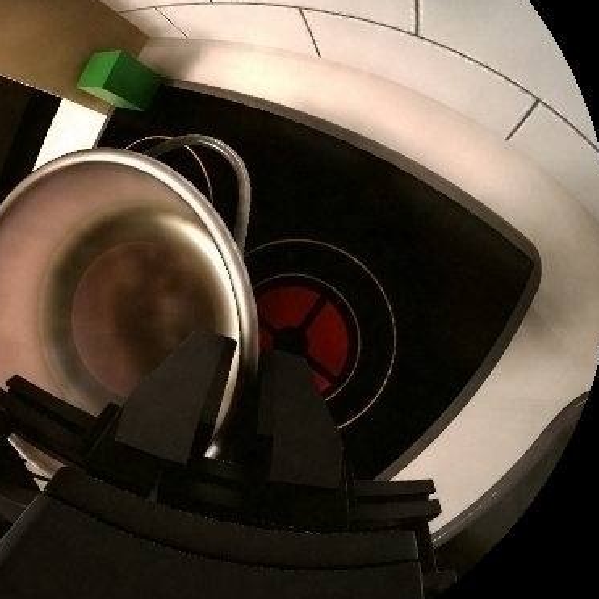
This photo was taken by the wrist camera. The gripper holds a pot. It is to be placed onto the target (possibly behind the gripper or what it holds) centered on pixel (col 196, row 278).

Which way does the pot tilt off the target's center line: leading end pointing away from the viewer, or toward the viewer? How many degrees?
18° away
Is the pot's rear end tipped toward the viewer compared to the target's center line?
yes
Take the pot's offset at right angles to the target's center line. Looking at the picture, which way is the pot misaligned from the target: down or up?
Down
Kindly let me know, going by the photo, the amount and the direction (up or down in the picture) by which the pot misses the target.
Down, 18.6 mm
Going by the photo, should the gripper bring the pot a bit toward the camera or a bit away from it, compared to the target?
A bit toward the camera, 19.3 mm.
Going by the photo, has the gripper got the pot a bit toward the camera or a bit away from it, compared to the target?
A bit away from the camera, 19.3 mm.
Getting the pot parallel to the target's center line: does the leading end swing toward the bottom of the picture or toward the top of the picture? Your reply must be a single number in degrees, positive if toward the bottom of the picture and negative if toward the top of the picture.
-2
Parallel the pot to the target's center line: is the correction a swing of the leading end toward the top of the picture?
yes
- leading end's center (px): (134, 322)
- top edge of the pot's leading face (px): (128, 225)
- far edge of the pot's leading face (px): (60, 324)
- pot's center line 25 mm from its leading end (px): (104, 326)
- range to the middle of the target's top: 14.6 cm
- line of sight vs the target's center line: 34°
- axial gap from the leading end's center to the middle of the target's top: 26.7 mm
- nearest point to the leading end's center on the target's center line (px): (161, 278)
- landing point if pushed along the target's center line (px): (170, 316)
